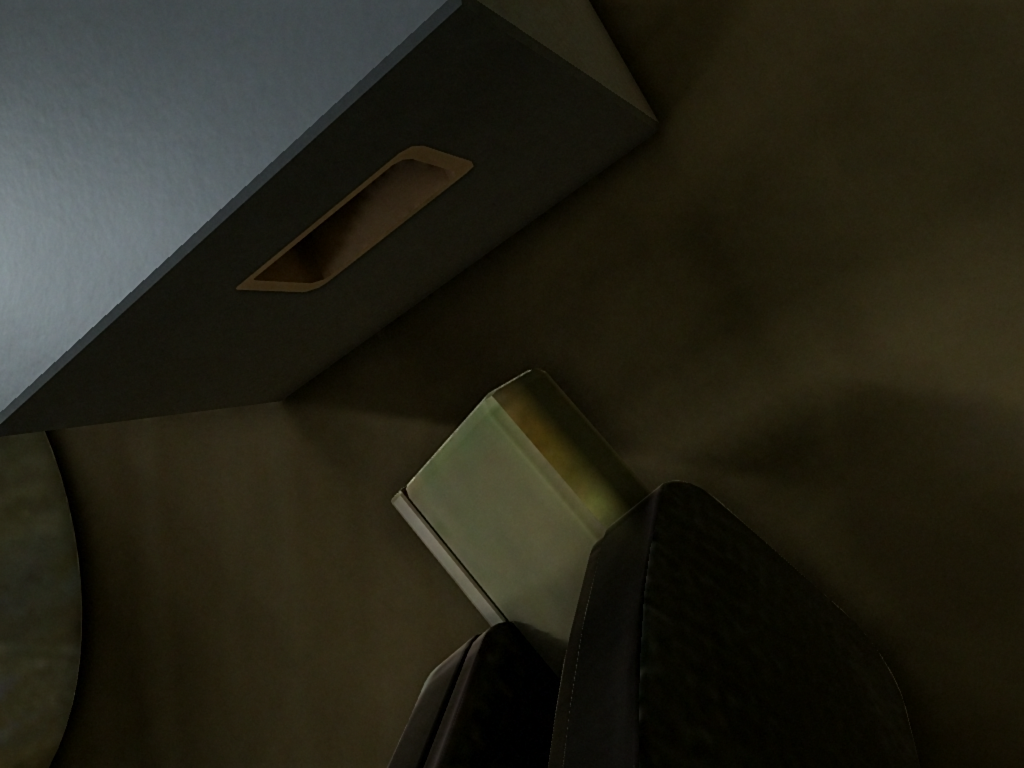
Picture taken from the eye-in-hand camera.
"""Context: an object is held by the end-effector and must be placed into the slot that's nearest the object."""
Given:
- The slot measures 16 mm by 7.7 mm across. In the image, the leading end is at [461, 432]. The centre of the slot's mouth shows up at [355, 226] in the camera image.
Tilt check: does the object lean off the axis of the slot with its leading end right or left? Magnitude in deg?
Left, 14 deg
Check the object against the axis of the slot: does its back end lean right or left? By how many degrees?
Right, 14 deg
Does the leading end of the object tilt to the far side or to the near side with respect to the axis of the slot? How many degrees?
Far side, 1 deg
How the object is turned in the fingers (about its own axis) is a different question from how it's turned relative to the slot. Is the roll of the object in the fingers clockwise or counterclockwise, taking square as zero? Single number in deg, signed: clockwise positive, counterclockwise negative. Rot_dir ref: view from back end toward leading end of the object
-10
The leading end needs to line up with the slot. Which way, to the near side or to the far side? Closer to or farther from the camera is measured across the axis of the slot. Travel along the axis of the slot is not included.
Near side
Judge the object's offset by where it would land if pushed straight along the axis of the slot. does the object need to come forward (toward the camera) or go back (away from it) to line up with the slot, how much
forward, 3.8 mm
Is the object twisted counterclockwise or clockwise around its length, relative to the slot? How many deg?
Counterclockwise, 15 deg
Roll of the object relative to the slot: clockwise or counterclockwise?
Counterclockwise
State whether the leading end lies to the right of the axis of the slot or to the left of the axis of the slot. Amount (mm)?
Right, 0.4 mm
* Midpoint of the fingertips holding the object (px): [654, 643]
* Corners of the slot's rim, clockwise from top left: [252, 280], [400, 155], [460, 173], [319, 283]
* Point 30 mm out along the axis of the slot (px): [533, 591]
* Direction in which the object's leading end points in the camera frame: [-0.64, -0.75, 0.15]
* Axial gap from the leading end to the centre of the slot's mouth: 17.2 mm
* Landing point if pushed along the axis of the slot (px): [368, 242]
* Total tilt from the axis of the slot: 14 deg
